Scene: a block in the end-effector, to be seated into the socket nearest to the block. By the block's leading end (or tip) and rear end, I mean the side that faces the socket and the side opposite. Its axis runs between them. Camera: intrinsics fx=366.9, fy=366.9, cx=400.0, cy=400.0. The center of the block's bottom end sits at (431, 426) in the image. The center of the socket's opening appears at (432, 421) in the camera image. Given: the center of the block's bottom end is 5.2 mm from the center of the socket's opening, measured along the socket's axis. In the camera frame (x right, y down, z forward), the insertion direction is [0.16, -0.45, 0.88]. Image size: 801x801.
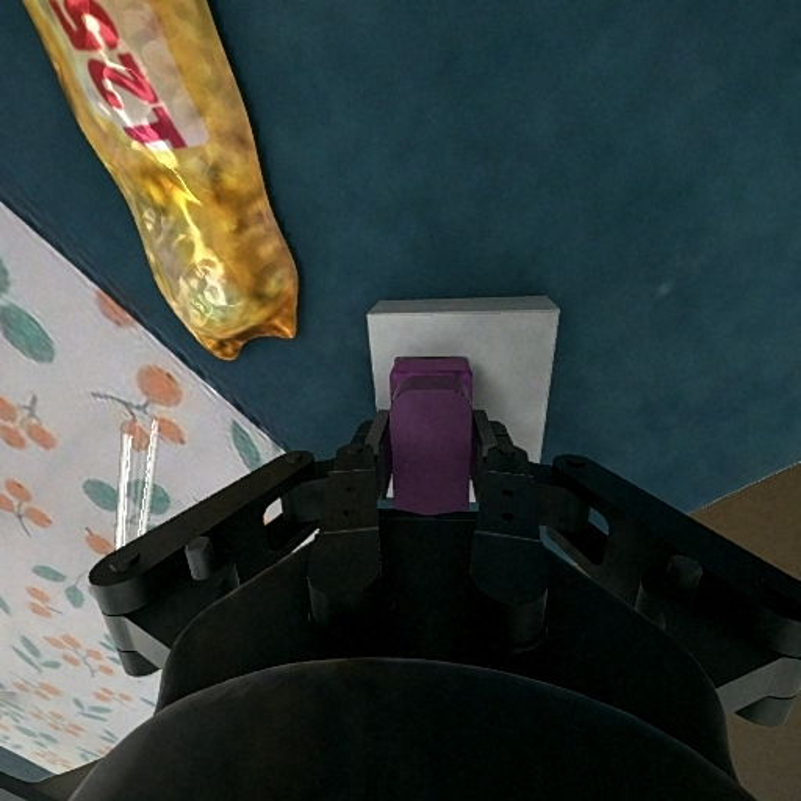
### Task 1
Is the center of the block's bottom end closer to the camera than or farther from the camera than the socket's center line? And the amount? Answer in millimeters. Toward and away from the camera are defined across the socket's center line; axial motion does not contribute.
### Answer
0.0 mm
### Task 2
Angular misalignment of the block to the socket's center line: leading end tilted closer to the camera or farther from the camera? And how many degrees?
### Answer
Farther, 8°
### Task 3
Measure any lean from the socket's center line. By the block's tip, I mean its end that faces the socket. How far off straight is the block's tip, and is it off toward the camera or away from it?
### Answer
8°, away from the camera
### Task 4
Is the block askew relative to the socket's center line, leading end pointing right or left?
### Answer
Left
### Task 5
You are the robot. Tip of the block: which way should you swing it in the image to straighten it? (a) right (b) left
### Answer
a
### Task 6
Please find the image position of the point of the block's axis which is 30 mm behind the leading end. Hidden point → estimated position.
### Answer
(431, 459)
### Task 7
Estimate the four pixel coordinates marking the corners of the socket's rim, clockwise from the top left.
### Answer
(393, 356), (469, 356), (466, 478), (402, 474)
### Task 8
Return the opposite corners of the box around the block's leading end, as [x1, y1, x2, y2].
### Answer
[394, 358, 468, 487]
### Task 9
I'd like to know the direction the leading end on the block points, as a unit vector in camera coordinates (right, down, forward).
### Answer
[0.08, -0.33, 0.94]
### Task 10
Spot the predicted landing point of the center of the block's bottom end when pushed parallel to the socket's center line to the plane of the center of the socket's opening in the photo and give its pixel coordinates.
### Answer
(432, 421)
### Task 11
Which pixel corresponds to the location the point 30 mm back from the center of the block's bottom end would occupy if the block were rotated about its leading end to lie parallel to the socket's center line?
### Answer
(424, 467)
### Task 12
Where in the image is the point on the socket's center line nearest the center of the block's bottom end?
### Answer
(431, 427)
